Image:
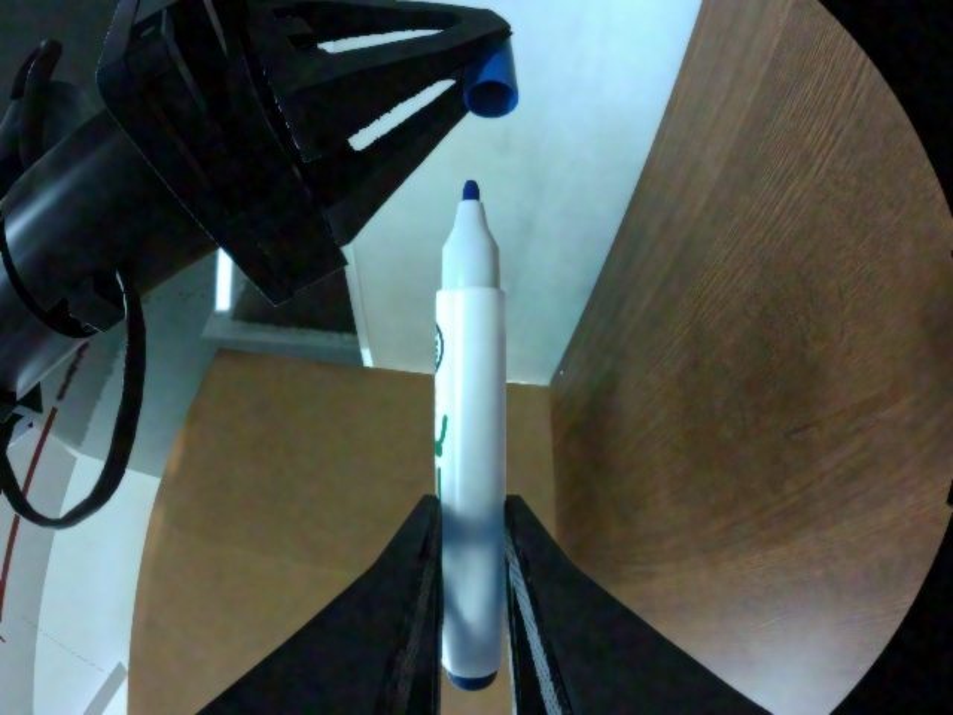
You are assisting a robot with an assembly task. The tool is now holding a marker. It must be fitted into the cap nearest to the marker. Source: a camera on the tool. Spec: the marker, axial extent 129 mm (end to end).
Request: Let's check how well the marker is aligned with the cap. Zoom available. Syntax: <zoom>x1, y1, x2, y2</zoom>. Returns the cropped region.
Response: <zoom>320, 50, 570, 300</zoom>
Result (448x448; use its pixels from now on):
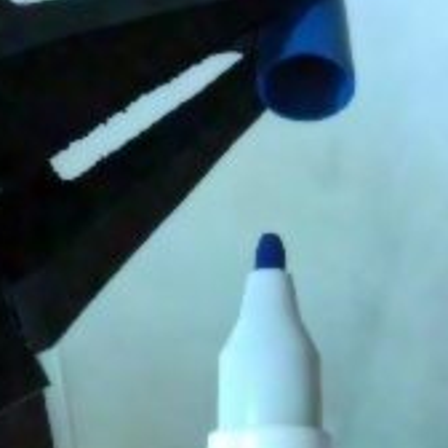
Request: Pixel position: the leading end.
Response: x=270, y=232
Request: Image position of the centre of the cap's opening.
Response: x=306, y=87
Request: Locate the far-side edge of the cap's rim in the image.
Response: x=306, y=118
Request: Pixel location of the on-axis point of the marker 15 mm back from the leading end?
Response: x=269, y=338
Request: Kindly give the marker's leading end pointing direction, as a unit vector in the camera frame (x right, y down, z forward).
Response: [0.00, -1.00, 0.02]
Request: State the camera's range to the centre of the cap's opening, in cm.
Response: 12.2 cm
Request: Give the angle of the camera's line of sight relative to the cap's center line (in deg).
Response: 39
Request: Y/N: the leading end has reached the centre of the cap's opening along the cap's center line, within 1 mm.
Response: no
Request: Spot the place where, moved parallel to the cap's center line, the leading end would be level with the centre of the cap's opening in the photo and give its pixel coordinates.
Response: x=271, y=89
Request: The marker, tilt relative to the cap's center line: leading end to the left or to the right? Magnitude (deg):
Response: 0 deg
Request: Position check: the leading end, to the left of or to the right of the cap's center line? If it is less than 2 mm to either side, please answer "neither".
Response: left
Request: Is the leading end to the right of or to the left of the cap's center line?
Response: left
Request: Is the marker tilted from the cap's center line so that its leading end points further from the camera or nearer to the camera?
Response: nearer
